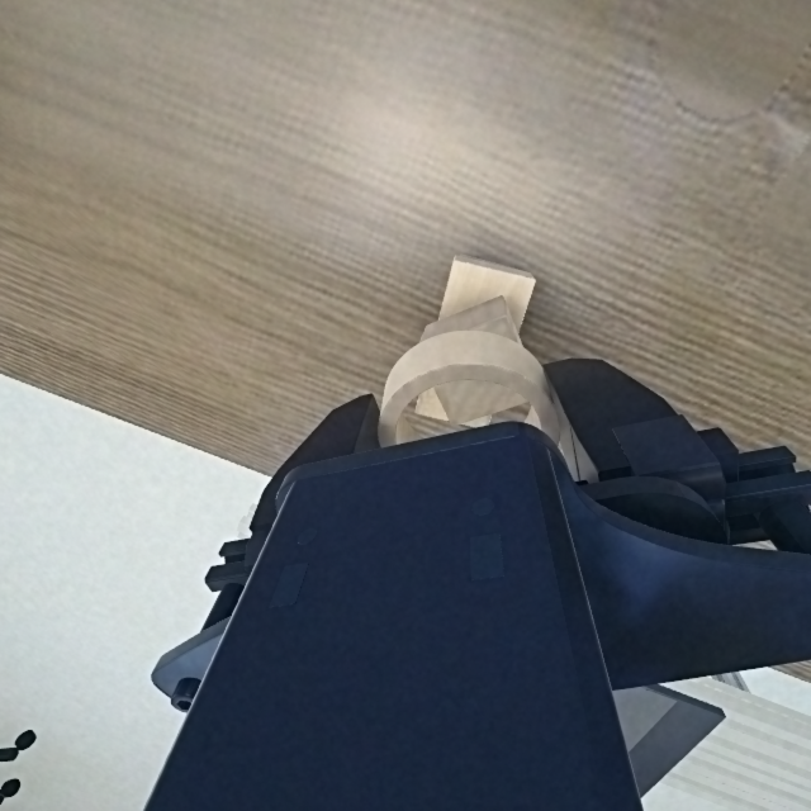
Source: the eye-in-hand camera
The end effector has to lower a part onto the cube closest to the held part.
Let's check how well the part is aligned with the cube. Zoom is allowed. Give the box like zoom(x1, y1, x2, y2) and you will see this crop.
zoom(300, 230, 630, 560)
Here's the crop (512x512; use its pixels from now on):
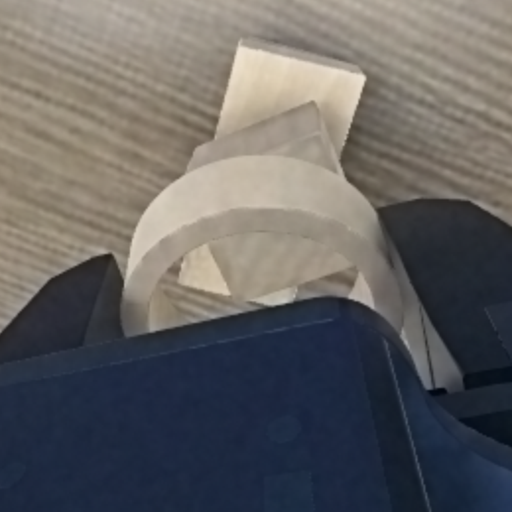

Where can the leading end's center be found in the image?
[256, 265]

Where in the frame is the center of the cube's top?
[275, 223]

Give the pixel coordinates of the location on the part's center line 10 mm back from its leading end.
[259, 303]

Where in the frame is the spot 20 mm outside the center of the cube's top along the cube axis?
[276, 262]

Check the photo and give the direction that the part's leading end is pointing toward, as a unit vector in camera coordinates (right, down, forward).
[0.06, -0.59, 0.80]

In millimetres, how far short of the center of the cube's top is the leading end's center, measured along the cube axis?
25.7 mm

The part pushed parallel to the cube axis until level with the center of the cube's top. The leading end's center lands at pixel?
[259, 215]

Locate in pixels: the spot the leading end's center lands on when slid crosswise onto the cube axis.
[276, 275]

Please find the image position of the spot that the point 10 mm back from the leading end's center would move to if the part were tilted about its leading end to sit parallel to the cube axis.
[255, 290]

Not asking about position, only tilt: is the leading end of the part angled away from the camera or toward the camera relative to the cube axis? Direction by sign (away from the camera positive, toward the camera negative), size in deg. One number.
-13

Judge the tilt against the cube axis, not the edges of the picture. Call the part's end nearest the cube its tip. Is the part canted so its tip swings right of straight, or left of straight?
Left

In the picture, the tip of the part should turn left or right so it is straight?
right

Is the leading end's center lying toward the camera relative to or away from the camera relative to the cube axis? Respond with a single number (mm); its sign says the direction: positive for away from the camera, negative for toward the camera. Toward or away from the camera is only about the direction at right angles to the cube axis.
-1.6

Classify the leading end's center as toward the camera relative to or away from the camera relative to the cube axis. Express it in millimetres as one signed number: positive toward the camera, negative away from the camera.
1.6
